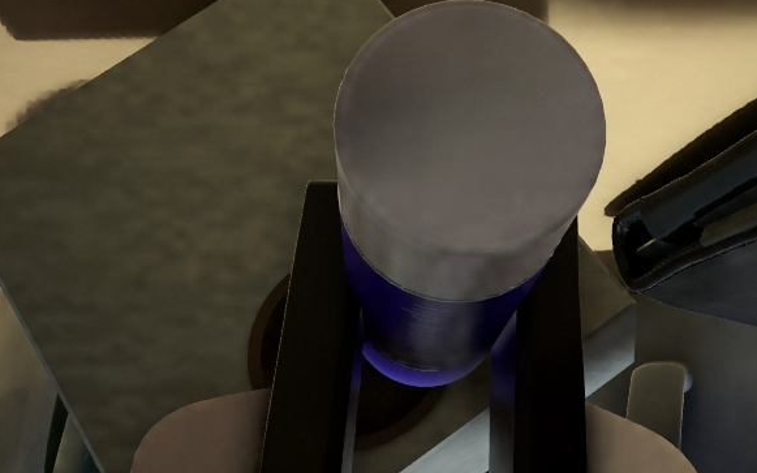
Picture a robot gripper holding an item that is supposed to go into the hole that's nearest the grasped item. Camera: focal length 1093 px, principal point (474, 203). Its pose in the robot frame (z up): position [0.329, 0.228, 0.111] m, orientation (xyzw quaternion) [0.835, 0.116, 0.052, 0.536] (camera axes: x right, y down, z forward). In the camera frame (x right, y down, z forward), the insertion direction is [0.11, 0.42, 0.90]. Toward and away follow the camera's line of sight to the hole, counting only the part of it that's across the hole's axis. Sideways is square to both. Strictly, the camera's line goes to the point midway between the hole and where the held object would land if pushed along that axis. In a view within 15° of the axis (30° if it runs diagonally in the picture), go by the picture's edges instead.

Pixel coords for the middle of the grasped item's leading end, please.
(425, 311)
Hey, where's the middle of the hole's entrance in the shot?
(351, 345)
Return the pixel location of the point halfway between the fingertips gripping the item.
(435, 237)
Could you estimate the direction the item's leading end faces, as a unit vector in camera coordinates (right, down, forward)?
[-0.09, 0.29, 0.95]
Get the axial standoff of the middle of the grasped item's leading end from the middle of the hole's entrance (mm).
6.1 mm
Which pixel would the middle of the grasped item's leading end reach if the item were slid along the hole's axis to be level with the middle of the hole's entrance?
(432, 327)
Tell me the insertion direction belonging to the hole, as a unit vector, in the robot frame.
[0.36, -0.93, 0.00]
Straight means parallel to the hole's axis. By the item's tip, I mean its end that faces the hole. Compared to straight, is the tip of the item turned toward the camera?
No
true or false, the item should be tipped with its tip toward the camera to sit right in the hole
true
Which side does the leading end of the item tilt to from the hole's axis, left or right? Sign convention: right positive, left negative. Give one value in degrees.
-6
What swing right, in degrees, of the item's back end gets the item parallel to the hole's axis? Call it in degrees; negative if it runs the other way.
-6
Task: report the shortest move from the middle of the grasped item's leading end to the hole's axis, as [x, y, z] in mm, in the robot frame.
[-10.0, -3.8, 2.5]
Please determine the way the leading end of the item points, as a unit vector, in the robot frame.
[0.15, -0.98, -0.14]
